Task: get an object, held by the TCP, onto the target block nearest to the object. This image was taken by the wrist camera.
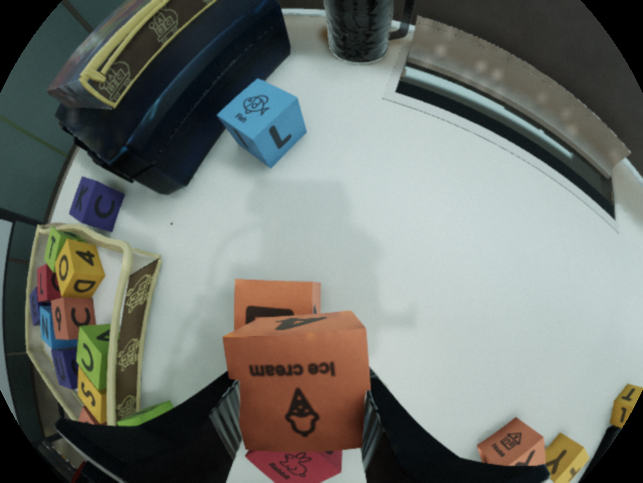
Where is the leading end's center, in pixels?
[309, 358]
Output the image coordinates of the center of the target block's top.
[270, 321]
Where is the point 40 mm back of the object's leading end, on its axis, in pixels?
[302, 390]
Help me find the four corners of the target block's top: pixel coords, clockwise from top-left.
[234, 278], [312, 280], [311, 363], [234, 355]
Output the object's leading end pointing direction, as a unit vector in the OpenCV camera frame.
[0.02, 0.16, 0.99]
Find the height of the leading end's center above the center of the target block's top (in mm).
12.6 mm
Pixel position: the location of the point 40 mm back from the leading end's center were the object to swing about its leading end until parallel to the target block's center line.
[294, 388]
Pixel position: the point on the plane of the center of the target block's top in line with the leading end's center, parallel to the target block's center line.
[312, 352]
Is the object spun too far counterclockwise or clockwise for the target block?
Counterclockwise
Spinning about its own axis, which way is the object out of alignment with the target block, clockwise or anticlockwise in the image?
It's out anticlockwise.
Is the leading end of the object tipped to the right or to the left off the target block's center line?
Left
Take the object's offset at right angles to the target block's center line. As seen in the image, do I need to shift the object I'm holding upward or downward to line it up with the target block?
upward
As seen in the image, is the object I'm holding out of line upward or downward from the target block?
downward
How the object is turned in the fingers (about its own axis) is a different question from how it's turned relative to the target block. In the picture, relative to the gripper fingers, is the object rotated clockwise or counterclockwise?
It's rotated counterclockwise.
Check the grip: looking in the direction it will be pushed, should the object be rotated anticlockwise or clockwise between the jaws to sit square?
It should be rotated clockwise between the jaws.
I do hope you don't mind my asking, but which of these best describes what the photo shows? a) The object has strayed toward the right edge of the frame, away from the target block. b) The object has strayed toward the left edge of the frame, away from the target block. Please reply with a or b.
a
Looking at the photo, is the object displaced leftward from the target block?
No
